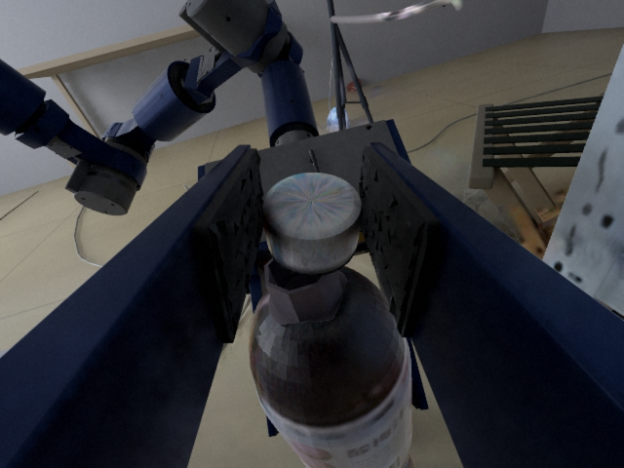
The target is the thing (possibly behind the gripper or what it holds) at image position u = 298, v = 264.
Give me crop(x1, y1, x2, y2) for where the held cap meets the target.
crop(180, 140, 370, 330)
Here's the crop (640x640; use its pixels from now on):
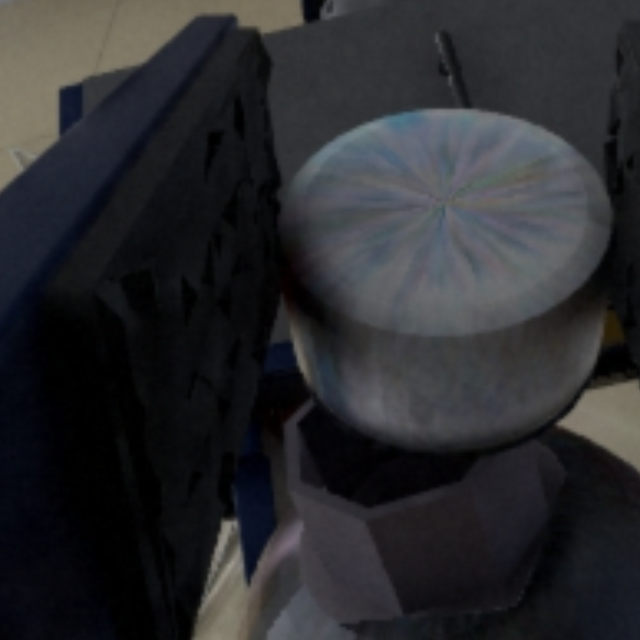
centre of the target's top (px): x=398, y=420
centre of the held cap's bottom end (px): x=447, y=332
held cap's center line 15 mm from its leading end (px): x=443, y=229
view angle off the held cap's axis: 40°
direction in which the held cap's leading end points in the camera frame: [0.03, 0.66, 0.75]
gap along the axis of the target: 5 mm
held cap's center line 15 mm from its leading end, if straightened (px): x=413, y=211
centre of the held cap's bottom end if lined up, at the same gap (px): x=386, y=383
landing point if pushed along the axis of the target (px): x=457, y=368

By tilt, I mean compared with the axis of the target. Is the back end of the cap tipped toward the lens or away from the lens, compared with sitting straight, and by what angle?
Toward the lens, 15°

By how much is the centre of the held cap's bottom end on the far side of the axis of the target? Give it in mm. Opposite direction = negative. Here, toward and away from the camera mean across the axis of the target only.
5

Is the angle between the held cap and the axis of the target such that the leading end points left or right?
left

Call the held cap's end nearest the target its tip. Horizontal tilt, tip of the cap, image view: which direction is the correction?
Right
